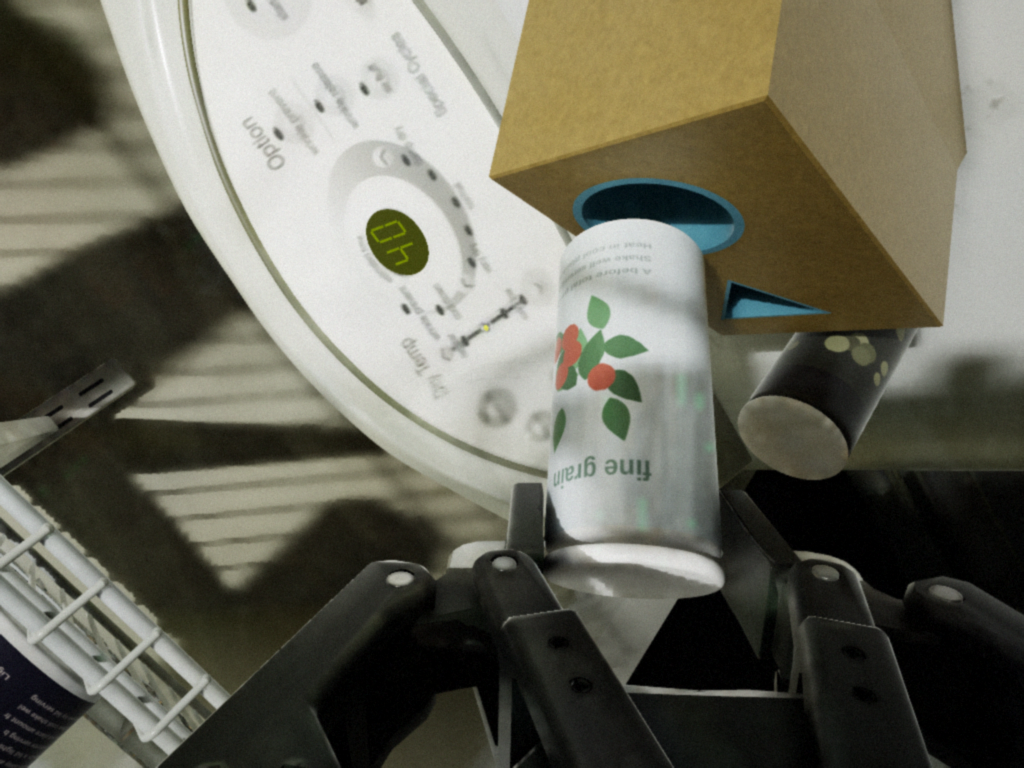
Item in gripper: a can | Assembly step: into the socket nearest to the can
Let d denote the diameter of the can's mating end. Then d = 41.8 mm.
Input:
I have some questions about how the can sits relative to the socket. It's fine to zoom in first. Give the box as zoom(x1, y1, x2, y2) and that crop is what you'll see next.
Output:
zoom(340, 0, 930, 590)
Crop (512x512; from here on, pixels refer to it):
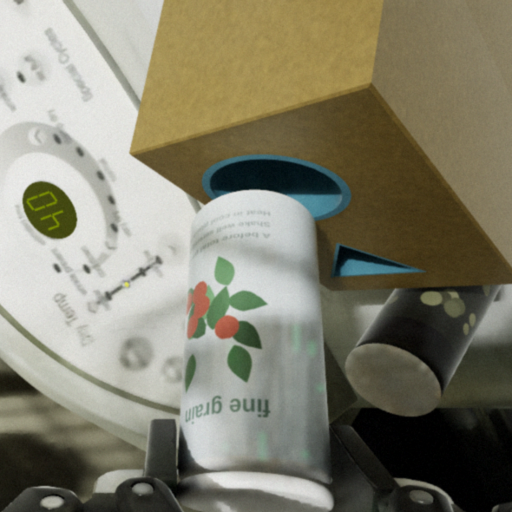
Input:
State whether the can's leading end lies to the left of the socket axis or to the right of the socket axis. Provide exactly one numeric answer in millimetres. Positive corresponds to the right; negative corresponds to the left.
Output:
-5.1
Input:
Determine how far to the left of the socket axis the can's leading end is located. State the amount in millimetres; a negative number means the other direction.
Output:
5.1
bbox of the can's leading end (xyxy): [192, 187, 314, 261]
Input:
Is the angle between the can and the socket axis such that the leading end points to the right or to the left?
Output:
left
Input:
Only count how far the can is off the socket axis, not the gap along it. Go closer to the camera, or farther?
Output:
Closer.
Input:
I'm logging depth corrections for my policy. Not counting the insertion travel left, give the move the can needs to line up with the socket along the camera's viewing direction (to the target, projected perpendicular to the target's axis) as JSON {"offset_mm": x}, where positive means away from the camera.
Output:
{"offset_mm": -4.3}
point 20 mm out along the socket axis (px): [264, 249]
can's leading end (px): [252, 227]
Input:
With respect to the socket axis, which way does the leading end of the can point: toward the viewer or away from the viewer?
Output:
away
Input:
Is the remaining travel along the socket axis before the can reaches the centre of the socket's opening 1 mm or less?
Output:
no
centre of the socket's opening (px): [274, 192]
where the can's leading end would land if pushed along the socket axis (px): [258, 196]
